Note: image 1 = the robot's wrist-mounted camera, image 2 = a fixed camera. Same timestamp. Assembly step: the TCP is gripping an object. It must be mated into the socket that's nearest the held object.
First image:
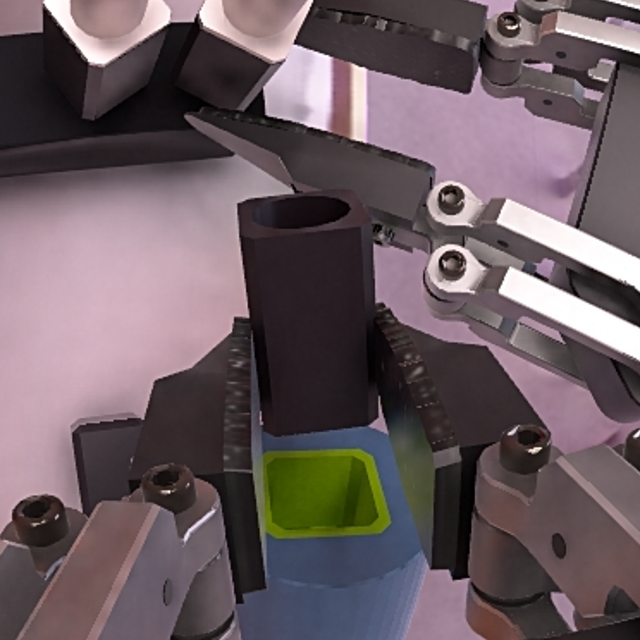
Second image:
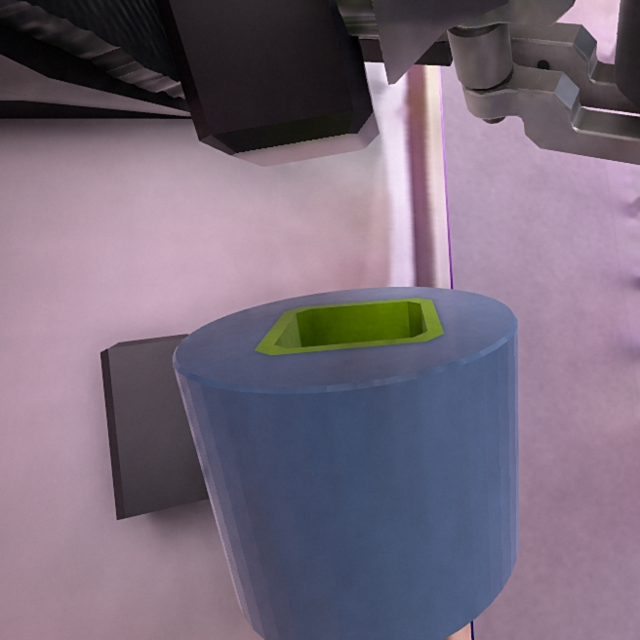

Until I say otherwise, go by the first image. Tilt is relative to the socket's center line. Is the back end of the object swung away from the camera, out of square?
Yes
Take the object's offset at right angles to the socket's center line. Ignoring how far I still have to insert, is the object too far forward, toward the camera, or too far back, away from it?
It's too far forward.
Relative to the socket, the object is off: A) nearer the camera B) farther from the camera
A
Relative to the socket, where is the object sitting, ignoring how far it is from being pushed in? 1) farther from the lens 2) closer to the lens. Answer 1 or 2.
2
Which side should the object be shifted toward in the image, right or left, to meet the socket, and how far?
Right, 2.6 mm
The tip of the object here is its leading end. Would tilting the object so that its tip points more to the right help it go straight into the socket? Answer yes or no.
no
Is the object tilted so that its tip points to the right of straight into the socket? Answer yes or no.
yes
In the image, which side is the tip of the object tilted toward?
Right
